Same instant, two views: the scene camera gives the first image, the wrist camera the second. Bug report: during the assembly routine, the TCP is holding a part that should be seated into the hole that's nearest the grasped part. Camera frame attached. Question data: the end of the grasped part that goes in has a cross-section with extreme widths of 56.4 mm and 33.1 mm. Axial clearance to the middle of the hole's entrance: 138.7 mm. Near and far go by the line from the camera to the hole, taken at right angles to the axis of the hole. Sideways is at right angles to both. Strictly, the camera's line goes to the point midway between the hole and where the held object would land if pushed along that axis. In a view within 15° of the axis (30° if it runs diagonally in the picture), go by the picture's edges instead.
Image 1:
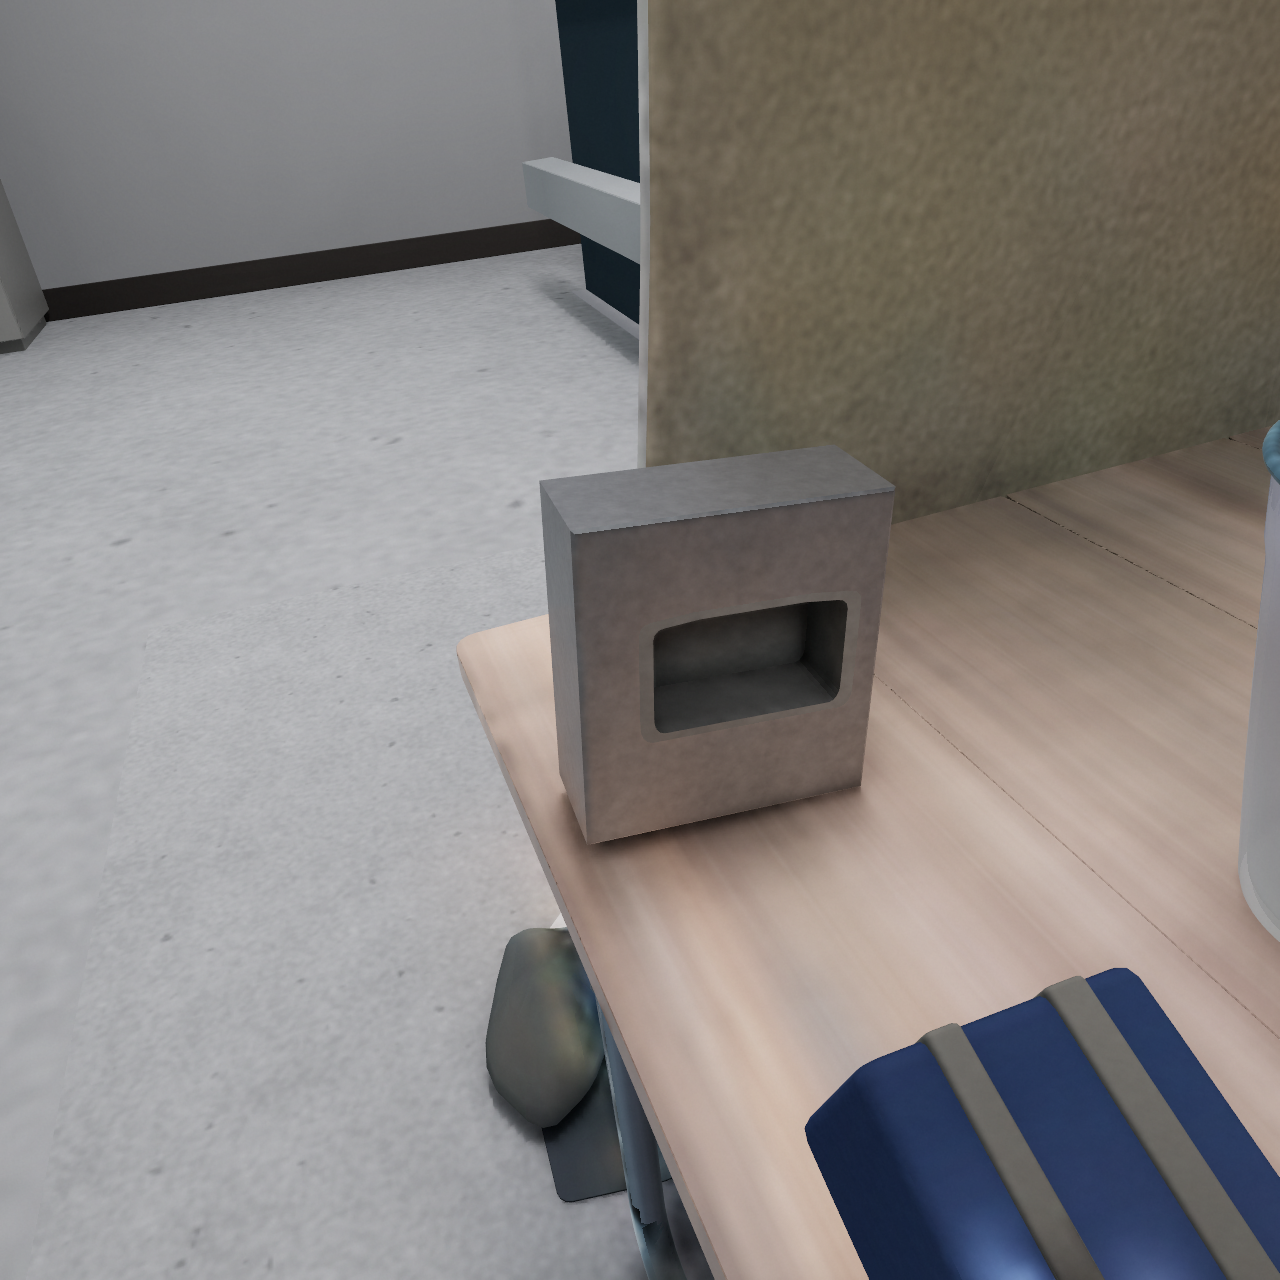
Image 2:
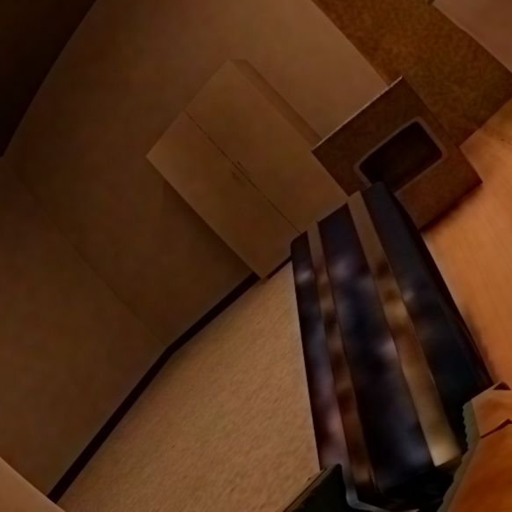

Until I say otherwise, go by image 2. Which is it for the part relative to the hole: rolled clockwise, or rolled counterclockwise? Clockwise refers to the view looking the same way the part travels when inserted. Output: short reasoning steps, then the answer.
Across its leading end, its midline runs from (306,258) to (395,198)
Matched to the hole, that would run from (309,261) to (393,194)
So it's rolled about 5° clockwise
Answer: clockwise

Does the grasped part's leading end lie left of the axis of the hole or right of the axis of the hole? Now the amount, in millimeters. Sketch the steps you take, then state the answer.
Leading end at (350,229), hole at (400,160)
Gap along the axis ≈ 138.7 mm
Pushed straight in, it lands at (373,165)
Its miss has a component of 26.5 px left
Scale that way ≈ 1.27 px/mm
Offset = 26.5 / 1.27 = 20.9 mm
Answer: left, 20.9 mm

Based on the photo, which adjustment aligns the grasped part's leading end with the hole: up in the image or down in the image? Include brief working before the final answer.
Leading end at (350,229), hole at (400,160)
Gap along the axis ≈ 138.7 mm
Pushed straight in, it lands at (373,165)
Its miss has a component of 6.2 px down in the image
Scale that way ≈ 1.24 px/mm
Offset = 6.2 / 1.24 = 5.0 mm
Answer: up

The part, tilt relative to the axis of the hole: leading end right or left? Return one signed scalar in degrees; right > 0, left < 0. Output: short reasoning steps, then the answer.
Leading end at (350,229)
50 mm back along its center line: (371,295)
If it were straight, that would be at (333,273)
The difference has a component of 37.2 px right
At about 2.45 px/mm, that's 37.2 / 2.45 = 15.2 mm
Its rear end leans asin(15.2 / 50) = 18° that way, so its leading end points left
Answer: -18

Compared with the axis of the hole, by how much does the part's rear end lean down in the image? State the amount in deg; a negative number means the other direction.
13

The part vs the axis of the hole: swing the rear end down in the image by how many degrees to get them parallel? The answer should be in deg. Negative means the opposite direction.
-13
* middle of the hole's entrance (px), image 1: (751,665)
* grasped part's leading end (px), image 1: (963,1039)
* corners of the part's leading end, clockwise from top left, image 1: (860,1056), (1134,952), (1042,1026), (795,1124)
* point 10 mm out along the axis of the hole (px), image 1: (764,683)
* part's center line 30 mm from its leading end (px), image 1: (1070,1228)
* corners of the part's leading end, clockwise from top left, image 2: (286,238), (378,175), (411,218), (325,276)
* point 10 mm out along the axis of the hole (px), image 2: (399,163)
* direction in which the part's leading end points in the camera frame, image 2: [-0.15, -0.45, 0.88]
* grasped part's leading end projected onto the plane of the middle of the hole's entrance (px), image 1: (689,647)

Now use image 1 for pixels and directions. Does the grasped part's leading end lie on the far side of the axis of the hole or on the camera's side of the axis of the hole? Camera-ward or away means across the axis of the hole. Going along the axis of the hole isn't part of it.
camera's side

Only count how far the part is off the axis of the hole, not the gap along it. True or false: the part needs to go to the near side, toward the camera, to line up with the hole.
False
